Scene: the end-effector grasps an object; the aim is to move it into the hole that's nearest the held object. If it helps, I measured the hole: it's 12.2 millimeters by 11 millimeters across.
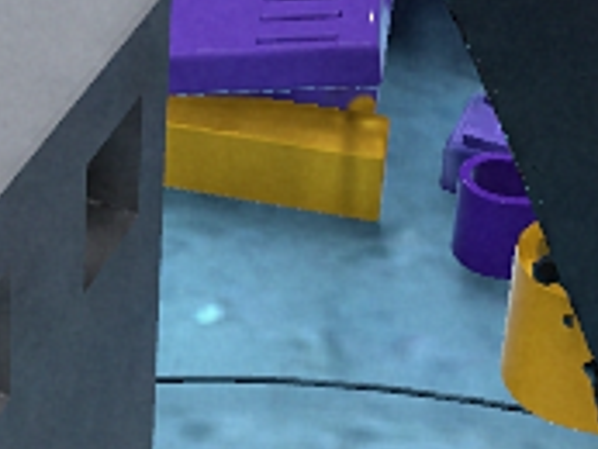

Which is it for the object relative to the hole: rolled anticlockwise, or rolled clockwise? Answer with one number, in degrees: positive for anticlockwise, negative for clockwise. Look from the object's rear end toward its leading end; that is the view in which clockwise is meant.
0

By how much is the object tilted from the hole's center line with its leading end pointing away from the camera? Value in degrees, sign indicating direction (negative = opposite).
-8

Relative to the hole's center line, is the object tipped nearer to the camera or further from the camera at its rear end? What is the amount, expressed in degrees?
Further, 8°

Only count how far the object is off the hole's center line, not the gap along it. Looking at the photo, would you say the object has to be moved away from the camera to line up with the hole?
Yes

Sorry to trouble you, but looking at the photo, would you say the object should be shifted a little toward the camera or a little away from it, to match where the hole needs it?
away

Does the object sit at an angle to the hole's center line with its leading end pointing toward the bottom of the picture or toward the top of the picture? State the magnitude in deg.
Down, 6°
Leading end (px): (507, 307)
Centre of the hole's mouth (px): (113, 191)
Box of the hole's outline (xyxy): [84, 92, 142, 293]

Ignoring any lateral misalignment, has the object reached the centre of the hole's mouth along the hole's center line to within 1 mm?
No
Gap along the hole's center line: 31.0 mm
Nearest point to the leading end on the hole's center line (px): (513, 315)
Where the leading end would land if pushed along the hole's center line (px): (99, 181)
